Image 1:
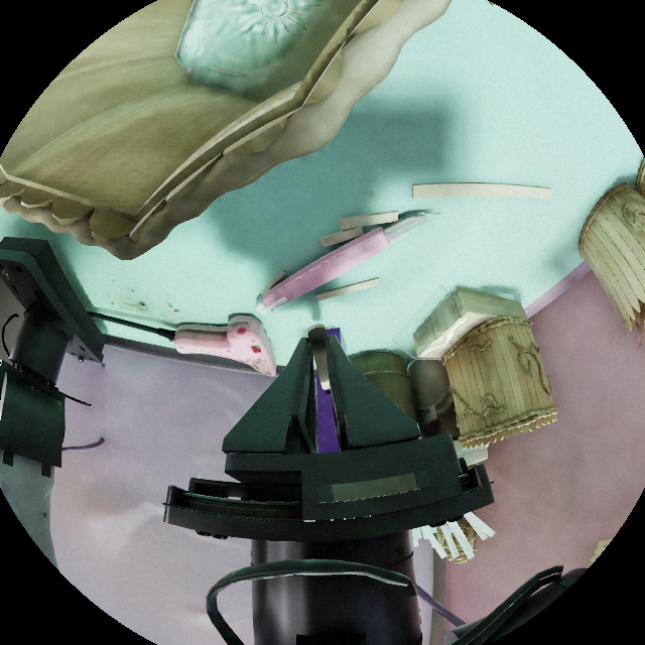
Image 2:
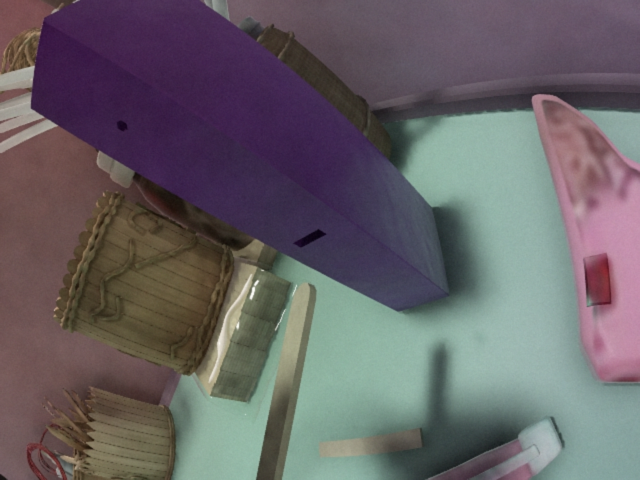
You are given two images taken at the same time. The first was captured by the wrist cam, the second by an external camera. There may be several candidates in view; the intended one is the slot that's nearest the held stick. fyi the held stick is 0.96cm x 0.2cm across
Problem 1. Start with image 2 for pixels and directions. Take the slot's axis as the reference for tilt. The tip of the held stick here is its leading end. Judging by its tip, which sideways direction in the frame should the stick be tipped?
Left
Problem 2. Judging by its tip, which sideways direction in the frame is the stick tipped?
Right
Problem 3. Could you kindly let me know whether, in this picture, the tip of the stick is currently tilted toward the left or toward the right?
The tip is tilted toward the right.
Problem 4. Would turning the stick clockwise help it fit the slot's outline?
Yes.
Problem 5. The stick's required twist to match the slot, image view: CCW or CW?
CW
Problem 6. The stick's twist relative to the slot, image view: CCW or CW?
CCW
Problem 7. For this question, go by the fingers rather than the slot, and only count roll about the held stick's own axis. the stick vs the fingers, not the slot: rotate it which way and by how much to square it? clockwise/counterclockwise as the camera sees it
clockwise, 10°
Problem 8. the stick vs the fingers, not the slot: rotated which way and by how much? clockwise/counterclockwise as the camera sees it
counterclockwise, 10°
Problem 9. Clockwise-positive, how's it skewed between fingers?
-10°
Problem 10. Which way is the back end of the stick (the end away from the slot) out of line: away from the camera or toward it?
Away from the camera
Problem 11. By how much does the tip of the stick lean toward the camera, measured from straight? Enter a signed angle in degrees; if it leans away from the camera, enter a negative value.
6°
